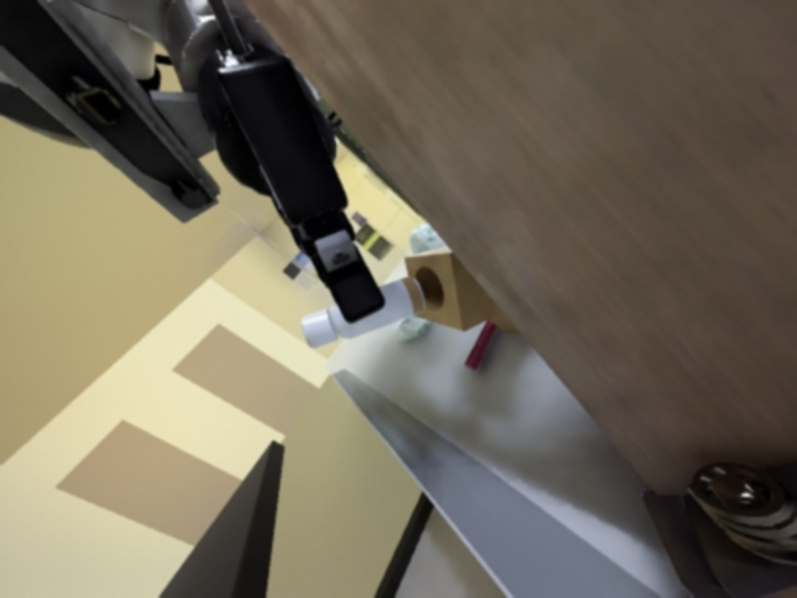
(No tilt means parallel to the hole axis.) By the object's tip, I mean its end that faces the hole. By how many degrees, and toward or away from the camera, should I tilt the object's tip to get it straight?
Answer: 15 degrees, away from the camera.
